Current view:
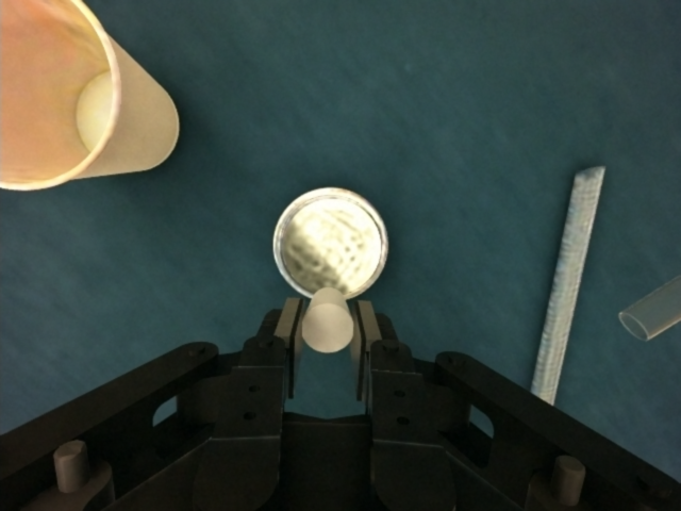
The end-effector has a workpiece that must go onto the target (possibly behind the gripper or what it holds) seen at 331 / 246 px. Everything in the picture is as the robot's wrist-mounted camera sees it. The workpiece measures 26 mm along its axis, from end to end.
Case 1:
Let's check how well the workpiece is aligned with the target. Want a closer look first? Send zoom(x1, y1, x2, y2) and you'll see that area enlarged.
zoom(250, 130, 540, 420)
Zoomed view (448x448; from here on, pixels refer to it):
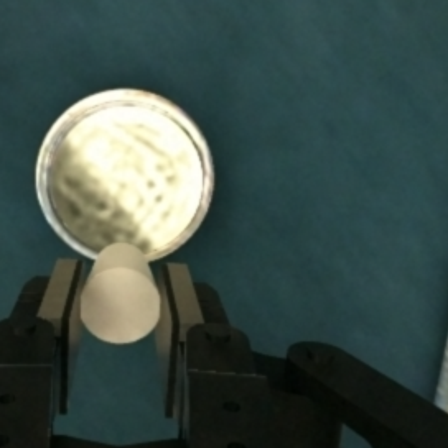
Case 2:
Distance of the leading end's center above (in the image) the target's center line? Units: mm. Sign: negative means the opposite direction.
-21.0
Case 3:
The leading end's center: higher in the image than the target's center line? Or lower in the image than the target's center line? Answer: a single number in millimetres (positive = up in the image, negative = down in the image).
-21.0
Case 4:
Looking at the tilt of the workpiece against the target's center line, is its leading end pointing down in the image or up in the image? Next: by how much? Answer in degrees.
Up, 7.0°
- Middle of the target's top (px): (125, 179)
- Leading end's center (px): (121, 266)
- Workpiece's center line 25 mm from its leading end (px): (120, 305)
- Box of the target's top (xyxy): [45, 98, 205, 256]
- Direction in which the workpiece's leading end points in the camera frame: [-0.02, -0.28, 0.96]
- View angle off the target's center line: 8.2°
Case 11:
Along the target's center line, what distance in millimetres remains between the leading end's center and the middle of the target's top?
Hard to tell when looking along the axis: about 20 to 42 mm. A look from the side would settle it.
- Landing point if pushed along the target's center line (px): (120, 239)
